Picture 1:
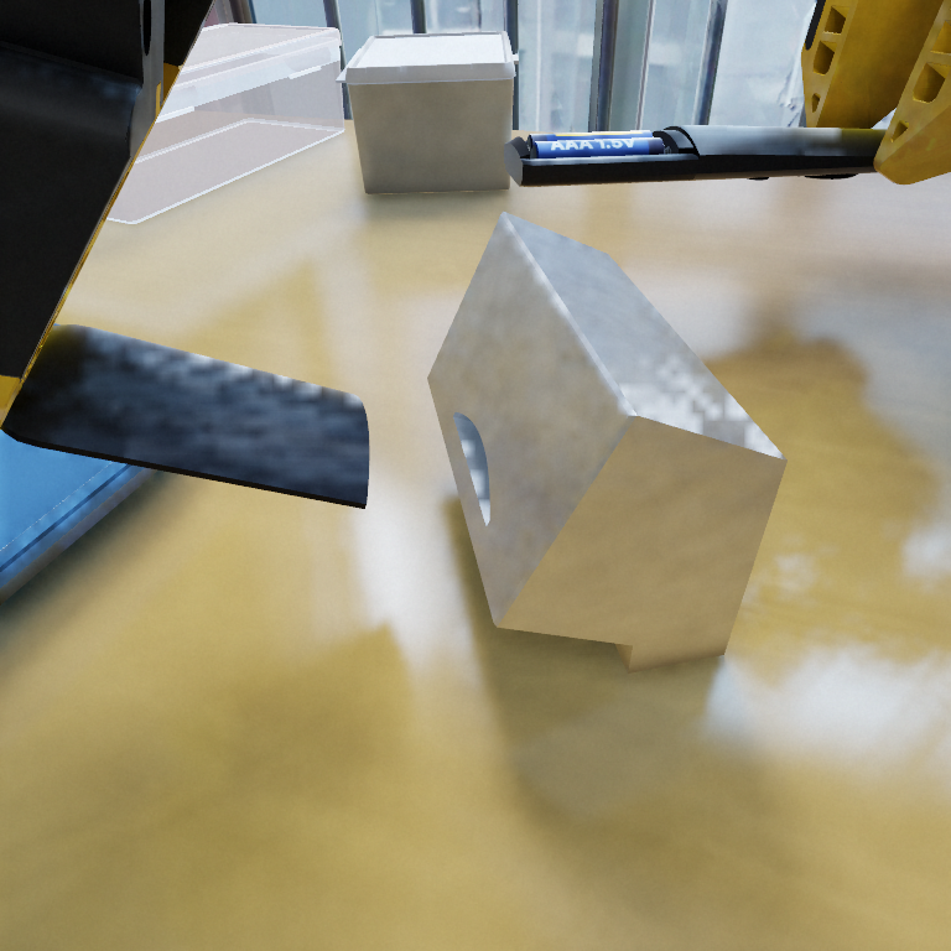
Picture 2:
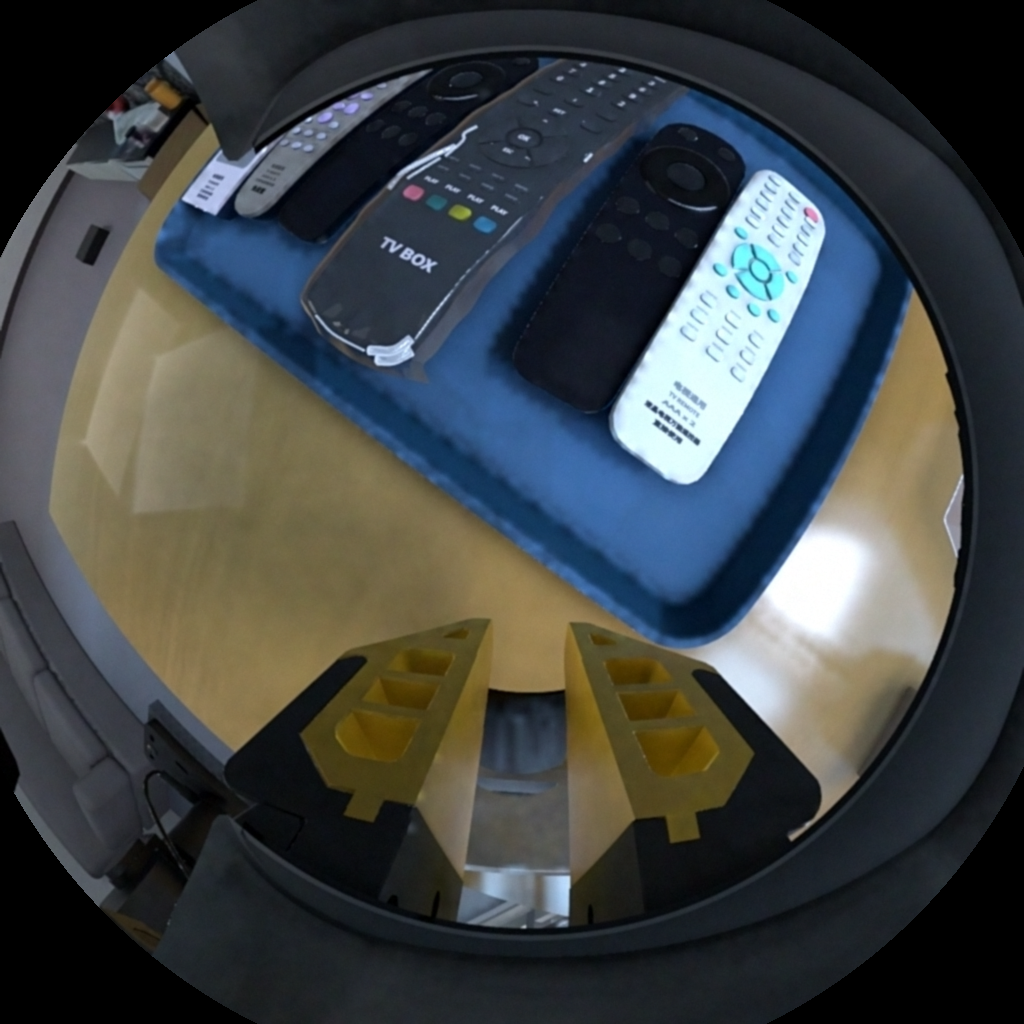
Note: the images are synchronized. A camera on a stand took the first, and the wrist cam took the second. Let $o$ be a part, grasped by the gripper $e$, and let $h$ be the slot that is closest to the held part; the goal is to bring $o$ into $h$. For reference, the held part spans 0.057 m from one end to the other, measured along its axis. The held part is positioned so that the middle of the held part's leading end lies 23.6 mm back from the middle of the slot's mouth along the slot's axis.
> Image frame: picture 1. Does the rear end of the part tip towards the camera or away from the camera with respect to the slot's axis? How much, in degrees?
away, 1 degree
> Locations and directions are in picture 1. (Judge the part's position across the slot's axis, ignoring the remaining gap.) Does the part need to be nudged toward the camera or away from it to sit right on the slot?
Toward it
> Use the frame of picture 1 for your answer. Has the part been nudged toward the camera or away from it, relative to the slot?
Away from it
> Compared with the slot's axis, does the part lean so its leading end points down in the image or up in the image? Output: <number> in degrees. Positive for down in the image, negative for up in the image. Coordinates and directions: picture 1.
-1
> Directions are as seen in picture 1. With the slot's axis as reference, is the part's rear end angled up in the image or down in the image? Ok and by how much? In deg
down, 1 degree
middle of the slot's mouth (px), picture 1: (474, 453)
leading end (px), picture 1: (363, 436)
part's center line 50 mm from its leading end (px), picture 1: (77, 370)
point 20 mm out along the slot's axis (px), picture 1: (384, 431)
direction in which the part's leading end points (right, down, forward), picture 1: [0.90, 0.20, 0.39]
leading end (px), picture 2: (512, 766)
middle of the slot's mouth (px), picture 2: (512, 787)
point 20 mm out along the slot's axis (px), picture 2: (513, 774)
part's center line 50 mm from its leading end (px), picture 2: (516, 705)
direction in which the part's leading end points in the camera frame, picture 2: [-0.02, 0.83, 0.55]
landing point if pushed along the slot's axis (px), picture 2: (512, 783)
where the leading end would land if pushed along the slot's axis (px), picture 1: (471, 462)
